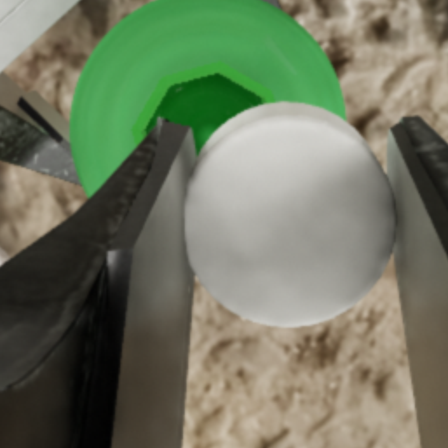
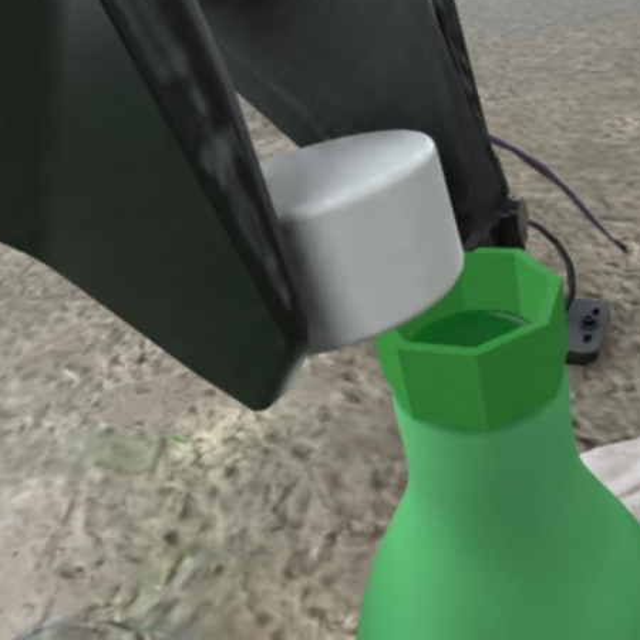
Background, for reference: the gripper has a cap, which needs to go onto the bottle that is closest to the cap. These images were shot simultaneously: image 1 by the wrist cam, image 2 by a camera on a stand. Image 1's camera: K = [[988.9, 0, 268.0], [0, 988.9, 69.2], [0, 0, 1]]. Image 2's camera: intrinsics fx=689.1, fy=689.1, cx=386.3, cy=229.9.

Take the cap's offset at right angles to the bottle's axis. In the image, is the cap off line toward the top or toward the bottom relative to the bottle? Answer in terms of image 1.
Toward the bottom

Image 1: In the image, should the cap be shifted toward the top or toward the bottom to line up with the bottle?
Toward the top

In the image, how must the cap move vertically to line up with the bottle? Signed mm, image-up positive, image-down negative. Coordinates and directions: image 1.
+8.9 mm

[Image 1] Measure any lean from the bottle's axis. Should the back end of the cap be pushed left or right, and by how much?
Right, 2.8°

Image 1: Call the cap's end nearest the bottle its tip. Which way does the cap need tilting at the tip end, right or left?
Left

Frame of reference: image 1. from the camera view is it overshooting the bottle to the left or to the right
to the right

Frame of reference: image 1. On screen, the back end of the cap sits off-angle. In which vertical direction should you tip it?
Up

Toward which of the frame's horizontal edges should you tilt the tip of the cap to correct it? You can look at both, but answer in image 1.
Toward the bottom edge

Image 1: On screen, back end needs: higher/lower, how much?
Higher, 8.1°
